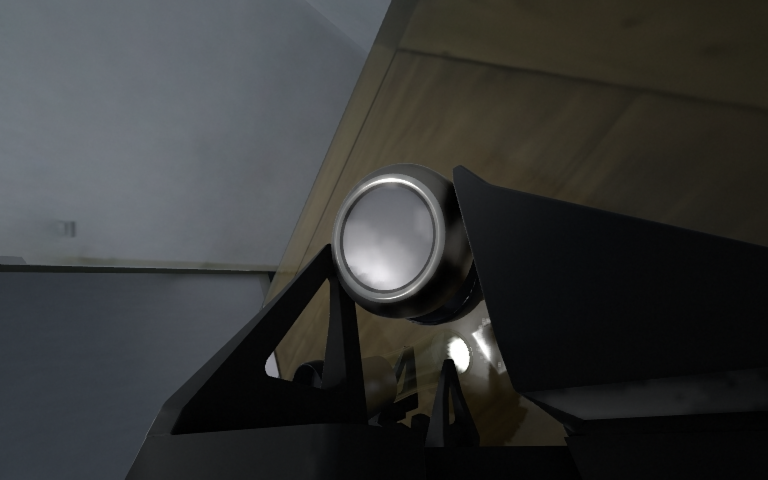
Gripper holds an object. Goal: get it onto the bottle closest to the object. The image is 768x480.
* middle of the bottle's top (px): (419, 258)
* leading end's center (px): (397, 240)
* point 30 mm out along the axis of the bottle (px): (370, 254)
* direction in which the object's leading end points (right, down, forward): [0.52, 0.12, 0.84]
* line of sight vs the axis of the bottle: 38°
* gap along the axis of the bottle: 14.3 mm
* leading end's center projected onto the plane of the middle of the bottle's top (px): (418, 243)
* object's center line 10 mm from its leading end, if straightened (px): (380, 237)
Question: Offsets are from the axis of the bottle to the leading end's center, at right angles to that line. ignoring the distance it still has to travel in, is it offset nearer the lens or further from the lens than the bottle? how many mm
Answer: further from the lens, 1.6 mm
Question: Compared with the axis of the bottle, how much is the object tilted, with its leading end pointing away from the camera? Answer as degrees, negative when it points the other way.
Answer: +15
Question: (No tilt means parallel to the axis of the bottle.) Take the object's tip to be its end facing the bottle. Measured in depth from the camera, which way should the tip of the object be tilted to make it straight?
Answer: Toward the camera
